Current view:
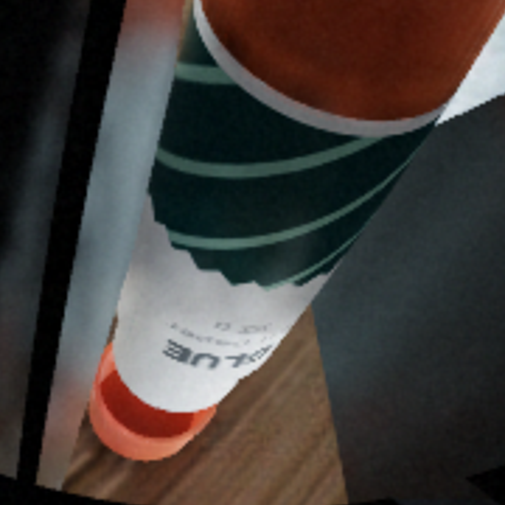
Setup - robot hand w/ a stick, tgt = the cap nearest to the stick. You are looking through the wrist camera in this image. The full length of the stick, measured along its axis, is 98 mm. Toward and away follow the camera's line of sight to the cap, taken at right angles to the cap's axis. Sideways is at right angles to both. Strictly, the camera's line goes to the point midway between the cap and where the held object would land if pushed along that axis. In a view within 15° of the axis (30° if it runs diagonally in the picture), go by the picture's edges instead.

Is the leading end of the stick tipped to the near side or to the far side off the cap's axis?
near side
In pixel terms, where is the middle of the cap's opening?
(157, 383)
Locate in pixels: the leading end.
(178, 351)
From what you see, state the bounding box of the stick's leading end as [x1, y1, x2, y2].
[113, 294, 241, 411]
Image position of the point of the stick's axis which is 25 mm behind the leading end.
(208, 291)
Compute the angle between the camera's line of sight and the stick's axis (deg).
24
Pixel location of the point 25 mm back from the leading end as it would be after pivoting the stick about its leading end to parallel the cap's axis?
(205, 300)
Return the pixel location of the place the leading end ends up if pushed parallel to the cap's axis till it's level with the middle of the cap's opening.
(159, 384)
